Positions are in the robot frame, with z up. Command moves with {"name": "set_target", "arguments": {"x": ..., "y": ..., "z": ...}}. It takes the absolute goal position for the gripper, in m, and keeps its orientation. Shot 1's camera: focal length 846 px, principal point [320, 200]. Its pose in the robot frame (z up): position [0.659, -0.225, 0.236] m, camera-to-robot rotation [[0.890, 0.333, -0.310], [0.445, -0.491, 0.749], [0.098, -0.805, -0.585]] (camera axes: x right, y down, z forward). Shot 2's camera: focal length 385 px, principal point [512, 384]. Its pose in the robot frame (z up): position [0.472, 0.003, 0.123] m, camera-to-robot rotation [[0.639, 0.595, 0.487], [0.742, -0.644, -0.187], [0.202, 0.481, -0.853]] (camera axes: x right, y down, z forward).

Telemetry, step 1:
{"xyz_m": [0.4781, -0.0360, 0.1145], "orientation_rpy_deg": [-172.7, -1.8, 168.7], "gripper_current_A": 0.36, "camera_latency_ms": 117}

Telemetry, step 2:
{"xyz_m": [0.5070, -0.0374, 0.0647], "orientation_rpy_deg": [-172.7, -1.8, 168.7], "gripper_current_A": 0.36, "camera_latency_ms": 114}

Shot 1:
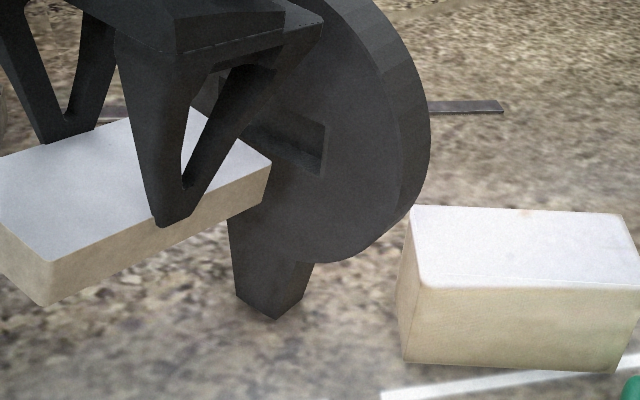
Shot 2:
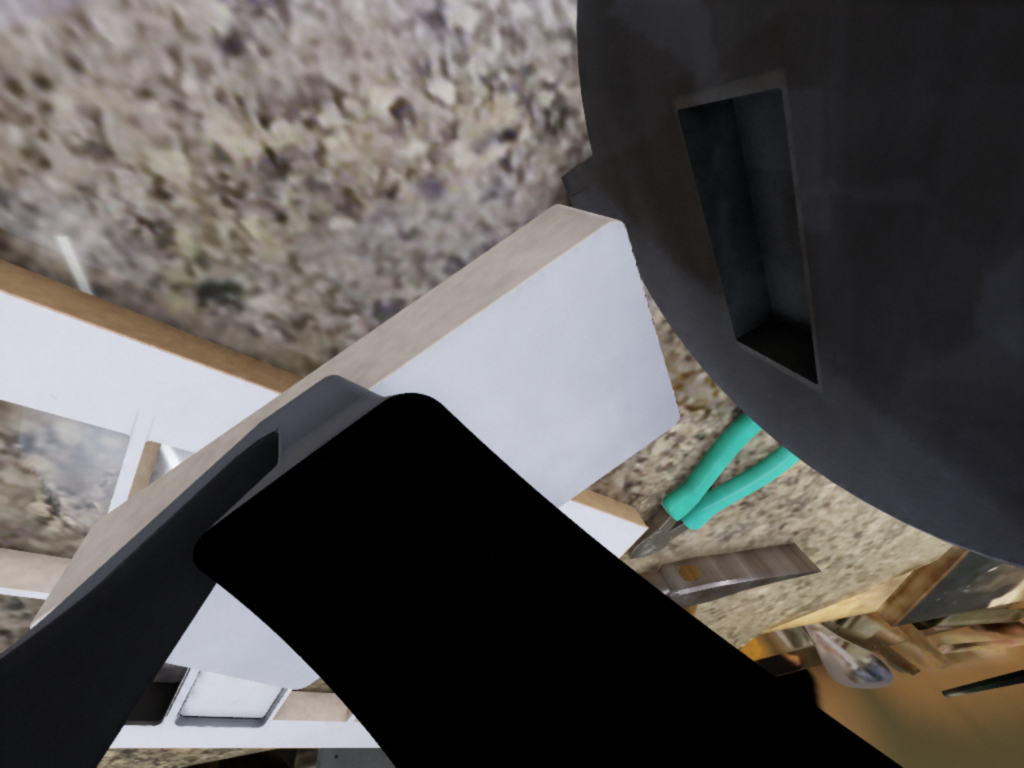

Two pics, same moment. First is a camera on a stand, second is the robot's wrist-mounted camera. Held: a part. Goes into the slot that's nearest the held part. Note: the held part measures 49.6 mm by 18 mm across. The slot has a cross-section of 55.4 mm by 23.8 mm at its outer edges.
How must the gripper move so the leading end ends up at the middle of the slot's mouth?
{"name": "set_target", "arguments": {"x": 0.5131, "y": -0.0120, "z": 0.0654}}
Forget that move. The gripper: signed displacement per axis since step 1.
[0.0289, -0.0014, -0.0498]
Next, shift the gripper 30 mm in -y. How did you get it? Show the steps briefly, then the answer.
Now at [0.5070, -0.0374, 0.0647]
Move by [0.0000, -0.0300, 0.0000]
x: 0.5070 + 0.0000 = 0.5070
y: -0.0374 - 0.0300 = -0.0674
z: 0.0647 + 0.0000 = 0.0647
Answer: {"name": "set_target", "arguments": {"x": 0.5070, "y": -0.0674, "z": 0.0647}}
